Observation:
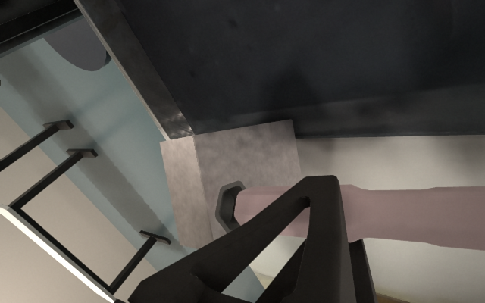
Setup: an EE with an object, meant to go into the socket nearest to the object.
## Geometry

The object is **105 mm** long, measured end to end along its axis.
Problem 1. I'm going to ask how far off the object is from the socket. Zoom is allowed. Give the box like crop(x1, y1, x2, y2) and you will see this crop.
crop(150, 13, 440, 303)
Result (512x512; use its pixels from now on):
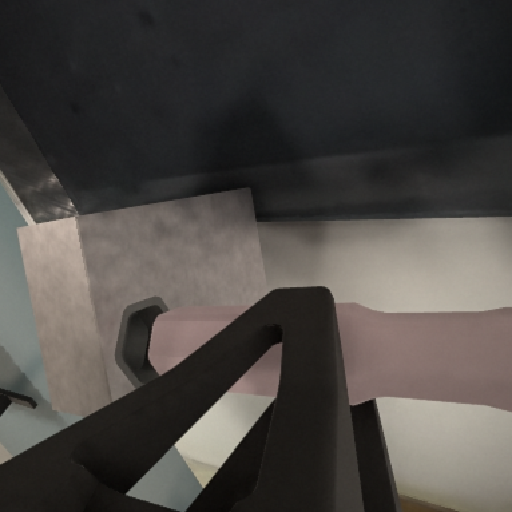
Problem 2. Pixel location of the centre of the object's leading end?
(171, 345)
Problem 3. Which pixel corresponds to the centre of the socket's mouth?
(150, 343)
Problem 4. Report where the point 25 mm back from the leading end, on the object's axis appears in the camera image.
(245, 348)
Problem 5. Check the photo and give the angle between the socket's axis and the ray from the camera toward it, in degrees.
45
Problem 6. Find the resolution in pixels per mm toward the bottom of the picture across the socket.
3.1
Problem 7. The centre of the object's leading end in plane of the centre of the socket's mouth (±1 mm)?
No
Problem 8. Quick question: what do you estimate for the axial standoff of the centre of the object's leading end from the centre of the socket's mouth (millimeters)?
21.6
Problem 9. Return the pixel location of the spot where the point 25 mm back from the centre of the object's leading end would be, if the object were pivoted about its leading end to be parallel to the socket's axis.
(243, 350)
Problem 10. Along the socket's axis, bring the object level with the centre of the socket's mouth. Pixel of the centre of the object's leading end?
(121, 342)
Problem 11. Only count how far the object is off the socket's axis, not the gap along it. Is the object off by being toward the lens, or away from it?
Toward the lens, 12.7 mm.
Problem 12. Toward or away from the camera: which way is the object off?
Toward the camera
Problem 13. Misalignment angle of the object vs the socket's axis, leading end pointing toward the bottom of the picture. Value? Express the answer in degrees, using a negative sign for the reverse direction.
1
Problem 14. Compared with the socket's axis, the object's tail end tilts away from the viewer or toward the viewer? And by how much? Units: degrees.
2° away
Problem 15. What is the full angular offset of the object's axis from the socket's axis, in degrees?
2
